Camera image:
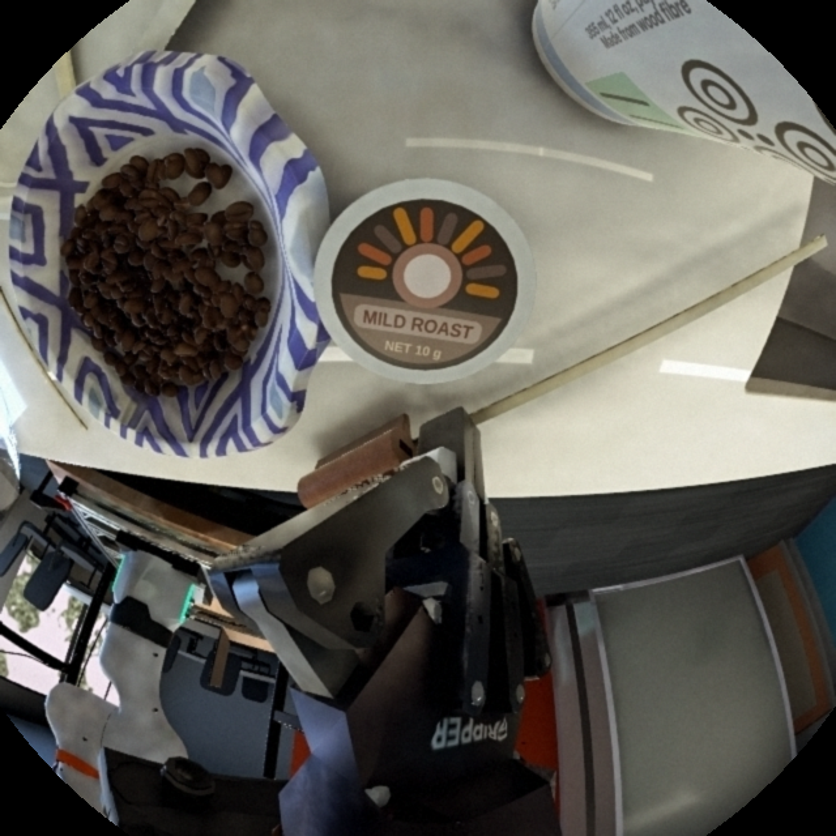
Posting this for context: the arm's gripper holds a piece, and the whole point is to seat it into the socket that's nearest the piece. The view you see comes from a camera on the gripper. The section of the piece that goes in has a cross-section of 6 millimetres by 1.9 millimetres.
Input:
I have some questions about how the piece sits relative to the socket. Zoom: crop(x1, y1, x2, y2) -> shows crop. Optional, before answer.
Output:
crop(360, 380, 500, 520)
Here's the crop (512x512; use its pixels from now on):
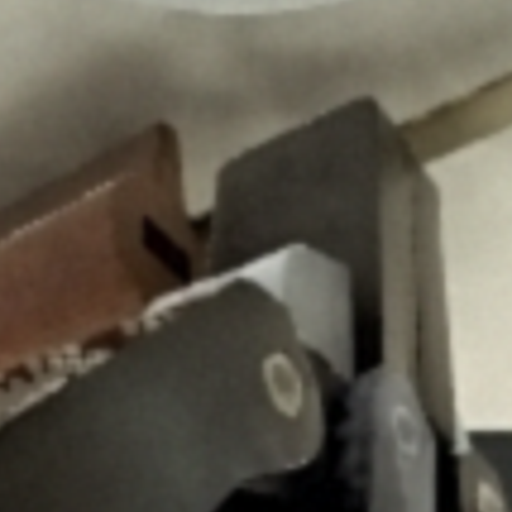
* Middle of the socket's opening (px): [166, 251]
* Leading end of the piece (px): [200, 237]
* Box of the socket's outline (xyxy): [140, 212, 190, 289]
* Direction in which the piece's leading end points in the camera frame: [-0.81, 0.41, 0.41]
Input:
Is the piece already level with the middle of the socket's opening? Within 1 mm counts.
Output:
Yes
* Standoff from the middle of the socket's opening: 0.2 mm
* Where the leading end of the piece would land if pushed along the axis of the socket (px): [198, 238]
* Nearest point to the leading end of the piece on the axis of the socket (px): [168, 250]
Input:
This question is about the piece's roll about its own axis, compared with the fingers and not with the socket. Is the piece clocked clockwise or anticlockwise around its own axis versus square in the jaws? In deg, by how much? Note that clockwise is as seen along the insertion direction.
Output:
Unclear from this view: somewhere between 54.0° clockwise and 10.0° clockwise. A closer look or another angle would help.
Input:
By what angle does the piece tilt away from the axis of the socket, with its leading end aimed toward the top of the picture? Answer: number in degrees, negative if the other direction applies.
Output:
1.1
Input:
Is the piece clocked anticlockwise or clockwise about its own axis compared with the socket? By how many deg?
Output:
Hard to tell from this view: somewhere between 46.0° clockwise and 2.0° clockwise. A closer look or another angle would help.
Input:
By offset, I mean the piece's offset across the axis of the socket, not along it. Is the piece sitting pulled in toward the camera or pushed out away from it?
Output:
Pushed out away from the camera, 8.8 mm.
